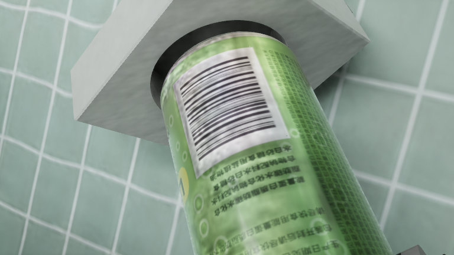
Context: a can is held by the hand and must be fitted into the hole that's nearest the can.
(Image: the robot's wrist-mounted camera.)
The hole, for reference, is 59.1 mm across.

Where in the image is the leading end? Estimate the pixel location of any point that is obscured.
(228, 80)
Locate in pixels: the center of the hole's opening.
(222, 78)
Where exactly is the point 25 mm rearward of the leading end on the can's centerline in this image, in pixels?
(245, 129)
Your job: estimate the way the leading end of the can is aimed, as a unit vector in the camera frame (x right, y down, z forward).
[-0.25, -0.78, 0.58]
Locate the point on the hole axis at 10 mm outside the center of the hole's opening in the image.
(228, 95)
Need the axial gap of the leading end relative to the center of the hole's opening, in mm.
4.3
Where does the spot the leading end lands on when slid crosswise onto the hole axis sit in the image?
(224, 85)
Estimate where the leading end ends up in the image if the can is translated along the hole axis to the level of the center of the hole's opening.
(225, 73)
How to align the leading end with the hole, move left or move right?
left
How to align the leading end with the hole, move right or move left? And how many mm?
1.9 mm left
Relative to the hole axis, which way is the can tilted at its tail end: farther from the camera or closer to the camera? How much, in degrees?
1 degree farther
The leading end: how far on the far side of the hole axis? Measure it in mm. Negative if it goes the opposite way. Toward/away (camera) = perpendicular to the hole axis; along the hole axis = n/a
-2.2
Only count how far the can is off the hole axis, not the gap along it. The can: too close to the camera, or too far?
Too close
